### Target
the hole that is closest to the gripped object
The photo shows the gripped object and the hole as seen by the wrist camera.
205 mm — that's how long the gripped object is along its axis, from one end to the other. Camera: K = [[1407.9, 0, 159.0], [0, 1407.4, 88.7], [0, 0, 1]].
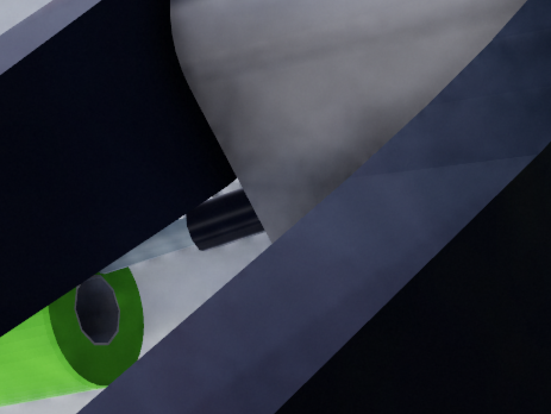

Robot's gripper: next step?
Swing the gripped object's tail end 4 deg down in the image and 9 deg closer to the camera, pivoting on its leading end. Move the gripped object 4.1 mm down in the image and 1.2 mm closer to the camera. Then guide it straight in.
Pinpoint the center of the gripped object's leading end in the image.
(100,261)
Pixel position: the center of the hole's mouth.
(97,309)
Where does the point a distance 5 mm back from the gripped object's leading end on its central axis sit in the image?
(148,245)
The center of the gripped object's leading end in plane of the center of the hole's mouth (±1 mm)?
yes
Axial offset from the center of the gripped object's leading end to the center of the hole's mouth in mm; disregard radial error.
0.5 mm
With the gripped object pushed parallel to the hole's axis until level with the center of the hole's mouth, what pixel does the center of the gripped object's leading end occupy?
(95,262)
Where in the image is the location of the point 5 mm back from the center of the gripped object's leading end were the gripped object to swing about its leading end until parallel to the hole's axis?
(144,250)
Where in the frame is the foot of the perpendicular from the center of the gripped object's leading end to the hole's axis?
(102,308)
